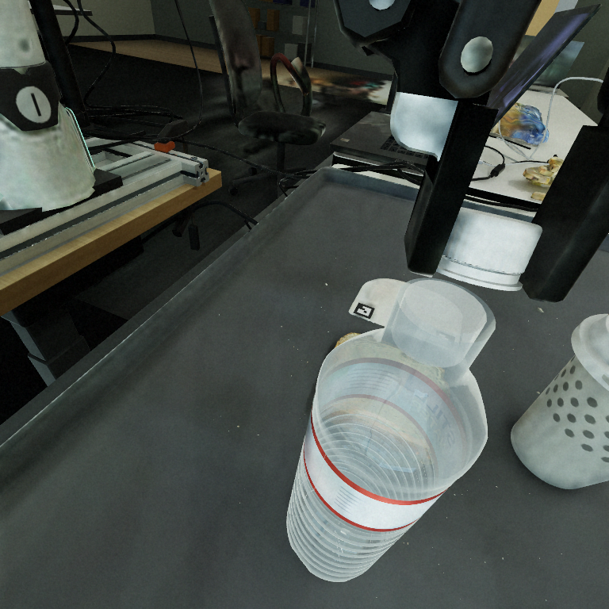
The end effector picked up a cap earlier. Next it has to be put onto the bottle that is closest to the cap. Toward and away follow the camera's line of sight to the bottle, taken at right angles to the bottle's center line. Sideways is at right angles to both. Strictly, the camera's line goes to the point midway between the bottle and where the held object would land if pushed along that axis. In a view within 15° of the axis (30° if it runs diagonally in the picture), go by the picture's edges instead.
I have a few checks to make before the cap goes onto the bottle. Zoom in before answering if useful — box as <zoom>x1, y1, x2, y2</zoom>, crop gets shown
<zoom>330, 170, 530, 370</zoom>
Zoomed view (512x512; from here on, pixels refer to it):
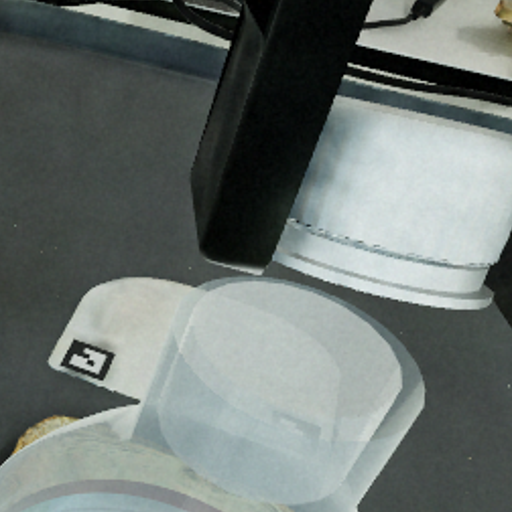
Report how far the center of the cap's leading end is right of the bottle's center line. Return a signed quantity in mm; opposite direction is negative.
+1.5
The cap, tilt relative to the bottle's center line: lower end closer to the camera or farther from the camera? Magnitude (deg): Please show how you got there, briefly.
If it were straight, the cap would be seen about 61° from end-on
It's seen about 79° from end-on
Its top leans 79 - 61 = 18° farther from the camera, so its lower end points closer to the camera
Final answer: 18° closer
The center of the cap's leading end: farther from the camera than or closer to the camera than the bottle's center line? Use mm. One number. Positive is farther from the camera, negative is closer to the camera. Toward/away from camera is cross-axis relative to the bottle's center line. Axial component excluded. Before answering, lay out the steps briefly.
Lower end at [350, 265], bottle at [294, 343]
Gap along the axis ≈ 5.6 mm
Pushed straight on, it lands at [329, 305]
Its miss has a component of 48.2 px farther from the camera
Scale that way ≈ 5.07 px/mm
Offset = 48.2 / 5.07 = 9.5 mm
Final answer: +9.5
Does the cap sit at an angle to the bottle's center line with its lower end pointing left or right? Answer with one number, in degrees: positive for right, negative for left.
+5
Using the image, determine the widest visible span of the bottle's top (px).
222
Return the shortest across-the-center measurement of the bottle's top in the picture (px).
120
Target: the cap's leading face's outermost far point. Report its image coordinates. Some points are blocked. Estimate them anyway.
[362, 247]
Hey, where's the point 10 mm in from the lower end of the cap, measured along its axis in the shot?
[385, 175]
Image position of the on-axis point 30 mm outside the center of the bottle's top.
[426, 76]
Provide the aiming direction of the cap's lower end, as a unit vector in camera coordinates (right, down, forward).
[-0.19, 0.91, 0.38]
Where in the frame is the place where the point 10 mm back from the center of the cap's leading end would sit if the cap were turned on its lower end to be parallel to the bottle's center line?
[390, 186]
